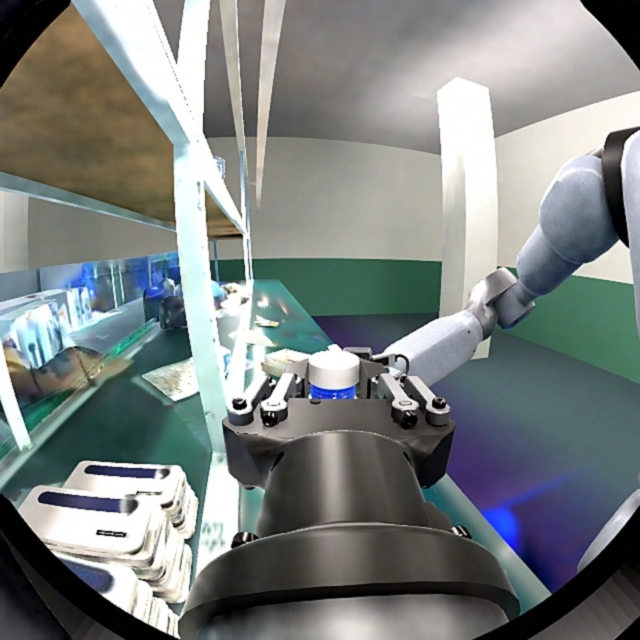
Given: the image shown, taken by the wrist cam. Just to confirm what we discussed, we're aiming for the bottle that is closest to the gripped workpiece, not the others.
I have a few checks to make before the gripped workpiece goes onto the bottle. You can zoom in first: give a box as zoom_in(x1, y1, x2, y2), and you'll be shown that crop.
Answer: zoom_in(280, 310, 380, 410)
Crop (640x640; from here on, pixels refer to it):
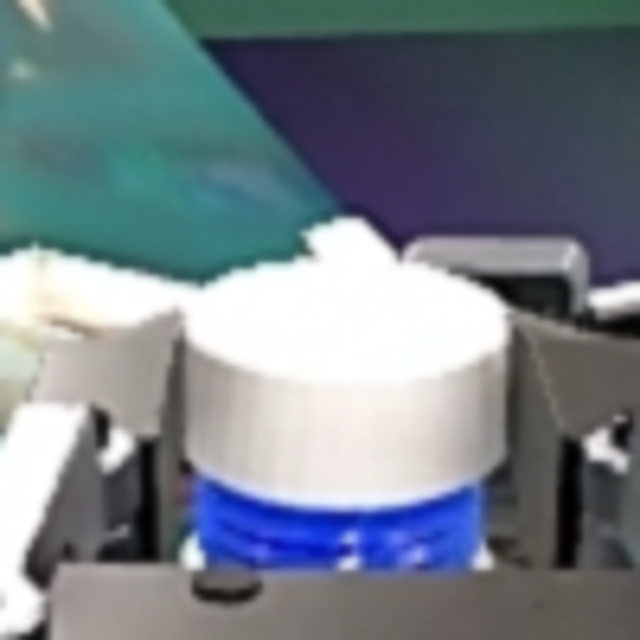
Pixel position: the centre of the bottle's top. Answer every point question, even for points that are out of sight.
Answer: [339, 457]
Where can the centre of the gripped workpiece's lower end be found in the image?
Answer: [343, 438]
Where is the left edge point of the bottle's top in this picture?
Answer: [202, 454]
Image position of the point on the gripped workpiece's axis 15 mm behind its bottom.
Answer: [345, 311]
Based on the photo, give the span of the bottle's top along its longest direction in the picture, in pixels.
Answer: 273 px
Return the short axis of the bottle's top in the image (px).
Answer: 104 px
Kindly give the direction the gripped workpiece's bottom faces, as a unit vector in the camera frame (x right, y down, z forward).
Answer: [-0.01, 0.97, 0.23]
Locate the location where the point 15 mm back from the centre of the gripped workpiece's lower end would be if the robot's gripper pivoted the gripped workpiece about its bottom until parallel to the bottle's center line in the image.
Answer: [345, 310]
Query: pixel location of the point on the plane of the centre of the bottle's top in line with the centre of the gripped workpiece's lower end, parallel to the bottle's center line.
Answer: [342, 451]
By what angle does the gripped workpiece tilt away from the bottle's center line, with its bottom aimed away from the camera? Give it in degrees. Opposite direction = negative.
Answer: 2
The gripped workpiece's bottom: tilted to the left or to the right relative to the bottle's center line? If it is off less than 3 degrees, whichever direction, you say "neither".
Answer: neither
